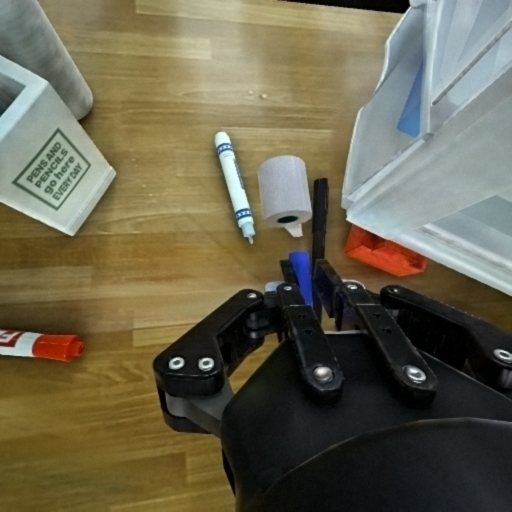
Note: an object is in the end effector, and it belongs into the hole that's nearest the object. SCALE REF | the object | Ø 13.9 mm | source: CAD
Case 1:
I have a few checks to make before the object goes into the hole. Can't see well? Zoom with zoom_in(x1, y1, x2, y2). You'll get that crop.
zoom_in(260, 190, 380, 310)
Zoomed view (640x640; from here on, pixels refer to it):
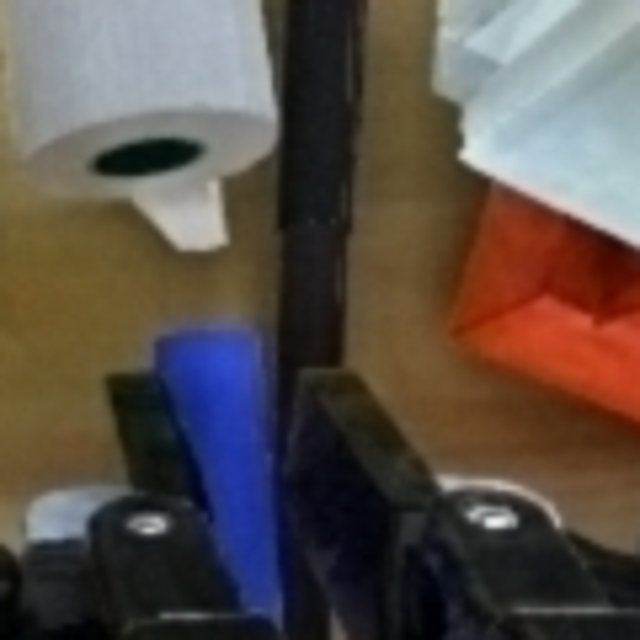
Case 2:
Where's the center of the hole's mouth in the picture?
(147, 158)
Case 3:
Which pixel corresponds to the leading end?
(204, 338)
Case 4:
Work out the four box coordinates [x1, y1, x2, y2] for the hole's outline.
[93, 139, 200, 176]
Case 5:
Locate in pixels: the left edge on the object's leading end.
(151, 342)
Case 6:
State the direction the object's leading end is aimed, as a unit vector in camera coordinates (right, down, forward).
[-0.04, -0.98, 0.20]
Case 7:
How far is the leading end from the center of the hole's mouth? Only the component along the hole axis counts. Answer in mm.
27 mm
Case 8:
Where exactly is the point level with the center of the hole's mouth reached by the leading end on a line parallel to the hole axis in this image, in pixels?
(177, 138)
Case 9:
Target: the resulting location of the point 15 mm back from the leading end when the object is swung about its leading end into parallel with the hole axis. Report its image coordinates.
(220, 453)
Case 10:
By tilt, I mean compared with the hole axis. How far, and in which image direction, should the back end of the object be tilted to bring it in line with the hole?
3.3° to the right
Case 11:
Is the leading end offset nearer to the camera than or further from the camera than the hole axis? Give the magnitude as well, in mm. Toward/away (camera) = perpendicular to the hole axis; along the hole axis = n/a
Unclear from this view: probably between 8 mm nearer and 2 mm further. A closer look or another angle would help.
